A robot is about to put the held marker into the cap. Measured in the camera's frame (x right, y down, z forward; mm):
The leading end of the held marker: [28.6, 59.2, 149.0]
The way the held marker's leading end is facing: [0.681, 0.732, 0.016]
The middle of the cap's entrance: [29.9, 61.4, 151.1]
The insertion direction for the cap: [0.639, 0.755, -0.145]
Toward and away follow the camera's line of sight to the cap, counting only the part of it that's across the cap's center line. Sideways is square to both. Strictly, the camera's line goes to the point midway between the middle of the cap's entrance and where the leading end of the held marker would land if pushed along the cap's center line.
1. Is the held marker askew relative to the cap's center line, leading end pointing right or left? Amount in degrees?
3.6° right
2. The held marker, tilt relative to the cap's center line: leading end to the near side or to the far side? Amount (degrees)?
8.9° to the far side
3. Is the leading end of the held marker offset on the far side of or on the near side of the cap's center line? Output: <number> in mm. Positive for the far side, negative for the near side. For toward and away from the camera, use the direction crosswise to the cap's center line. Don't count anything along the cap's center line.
-2.5
